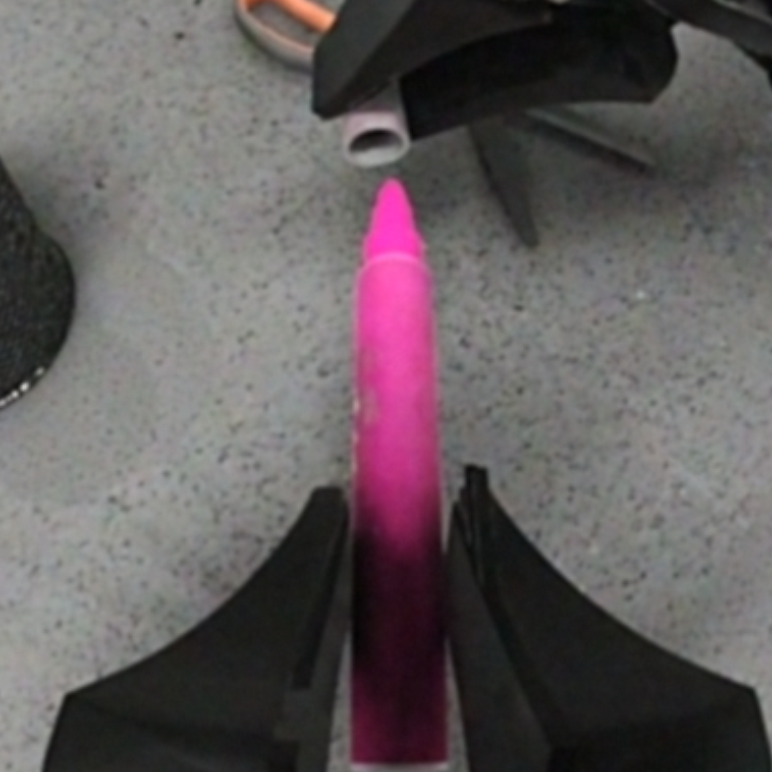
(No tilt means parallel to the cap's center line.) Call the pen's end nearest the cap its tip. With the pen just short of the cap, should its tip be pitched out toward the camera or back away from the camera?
Out toward the camera
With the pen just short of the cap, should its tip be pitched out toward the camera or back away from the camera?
Out toward the camera
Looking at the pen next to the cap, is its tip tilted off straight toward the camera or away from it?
Its tip is tilted off away from the camera.
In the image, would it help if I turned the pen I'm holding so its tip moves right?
No
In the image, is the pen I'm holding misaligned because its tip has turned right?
Yes
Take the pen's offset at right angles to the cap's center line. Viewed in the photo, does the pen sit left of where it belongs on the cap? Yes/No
No
